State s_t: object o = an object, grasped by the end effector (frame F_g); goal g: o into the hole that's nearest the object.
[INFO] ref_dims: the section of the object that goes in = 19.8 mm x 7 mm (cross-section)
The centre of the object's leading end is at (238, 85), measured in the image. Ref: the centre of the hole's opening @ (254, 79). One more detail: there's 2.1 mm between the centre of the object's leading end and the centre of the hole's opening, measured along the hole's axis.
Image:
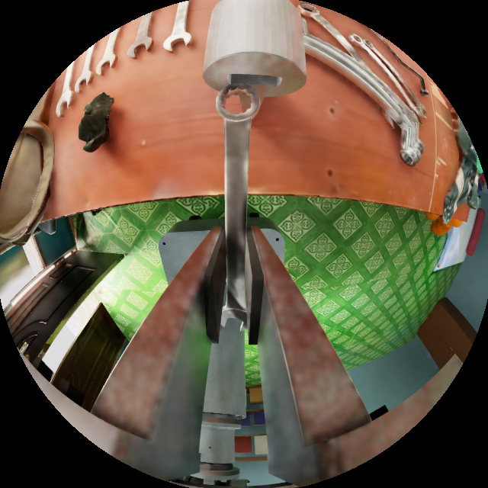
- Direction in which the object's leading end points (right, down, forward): [0.02, -0.90, -0.44]

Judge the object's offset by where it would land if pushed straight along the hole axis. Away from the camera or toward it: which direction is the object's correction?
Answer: Toward the camera.

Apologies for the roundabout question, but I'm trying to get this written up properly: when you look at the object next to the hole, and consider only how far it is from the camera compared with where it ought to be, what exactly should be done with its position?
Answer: Move it closer to the camera

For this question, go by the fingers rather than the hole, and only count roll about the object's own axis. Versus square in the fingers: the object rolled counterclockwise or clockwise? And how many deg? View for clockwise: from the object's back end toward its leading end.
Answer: Counterclockwise, 7°
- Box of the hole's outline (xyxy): [226, 74, 283, 87]
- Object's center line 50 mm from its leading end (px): (236, 186)

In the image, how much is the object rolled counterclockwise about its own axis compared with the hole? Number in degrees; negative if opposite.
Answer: 6

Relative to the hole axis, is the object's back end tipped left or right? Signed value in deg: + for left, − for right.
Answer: 0
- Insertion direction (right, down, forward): [0.03, -0.90, -0.43]

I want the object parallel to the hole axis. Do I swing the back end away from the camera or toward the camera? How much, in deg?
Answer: Toward, 1°

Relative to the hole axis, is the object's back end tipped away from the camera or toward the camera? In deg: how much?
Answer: Away, 1°
